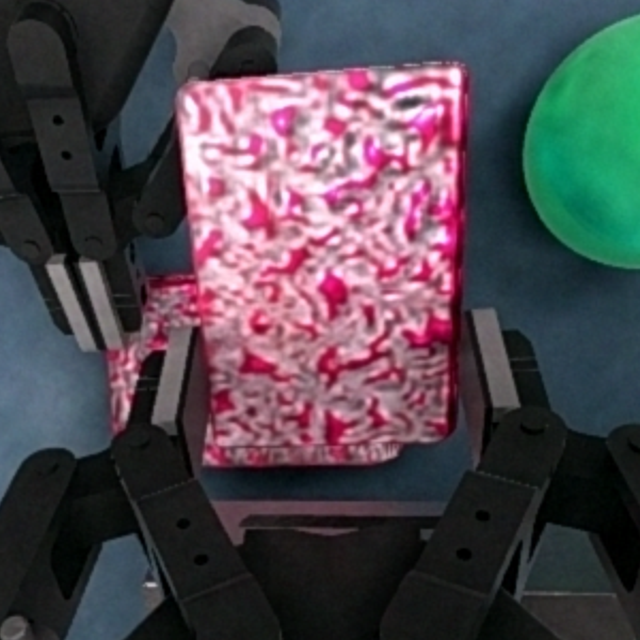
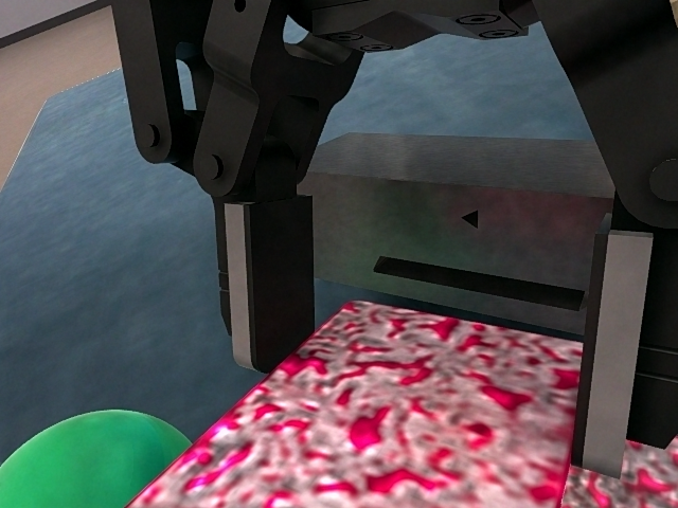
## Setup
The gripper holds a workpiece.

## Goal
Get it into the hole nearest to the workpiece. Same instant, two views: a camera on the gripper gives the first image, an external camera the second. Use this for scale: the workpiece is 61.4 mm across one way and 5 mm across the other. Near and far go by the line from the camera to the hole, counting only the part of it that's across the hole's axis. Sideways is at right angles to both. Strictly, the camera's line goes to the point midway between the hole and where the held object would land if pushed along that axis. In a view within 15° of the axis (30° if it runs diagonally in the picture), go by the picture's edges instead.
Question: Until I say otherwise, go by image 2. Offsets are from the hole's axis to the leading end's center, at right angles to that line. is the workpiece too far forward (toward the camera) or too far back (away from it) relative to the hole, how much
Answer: too far forward, 4 mm
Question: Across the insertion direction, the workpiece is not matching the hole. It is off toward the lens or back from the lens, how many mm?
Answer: Toward the lens, 4 mm.
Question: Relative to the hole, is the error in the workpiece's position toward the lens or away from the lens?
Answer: Toward the lens
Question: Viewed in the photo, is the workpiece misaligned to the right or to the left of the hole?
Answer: Right
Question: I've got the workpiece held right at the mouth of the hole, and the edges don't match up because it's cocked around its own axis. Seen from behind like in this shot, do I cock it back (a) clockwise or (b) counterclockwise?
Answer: a
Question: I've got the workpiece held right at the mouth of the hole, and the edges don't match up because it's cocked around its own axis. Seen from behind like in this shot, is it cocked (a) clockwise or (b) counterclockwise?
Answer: b
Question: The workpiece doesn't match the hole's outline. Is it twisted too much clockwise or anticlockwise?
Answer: anticlockwise
